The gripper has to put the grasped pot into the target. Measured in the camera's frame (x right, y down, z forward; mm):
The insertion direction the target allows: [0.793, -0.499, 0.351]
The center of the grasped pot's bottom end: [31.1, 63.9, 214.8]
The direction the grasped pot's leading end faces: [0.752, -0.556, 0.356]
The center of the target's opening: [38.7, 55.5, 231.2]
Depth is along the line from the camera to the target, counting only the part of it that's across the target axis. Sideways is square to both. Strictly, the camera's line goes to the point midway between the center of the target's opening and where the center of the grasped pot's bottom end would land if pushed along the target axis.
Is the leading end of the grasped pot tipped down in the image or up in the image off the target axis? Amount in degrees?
Up, 4°
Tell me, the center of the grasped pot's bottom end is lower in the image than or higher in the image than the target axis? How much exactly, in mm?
Lower, 7 mm
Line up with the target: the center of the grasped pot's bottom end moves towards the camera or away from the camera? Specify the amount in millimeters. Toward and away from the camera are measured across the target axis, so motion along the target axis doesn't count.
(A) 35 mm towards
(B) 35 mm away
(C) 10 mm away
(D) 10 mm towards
C
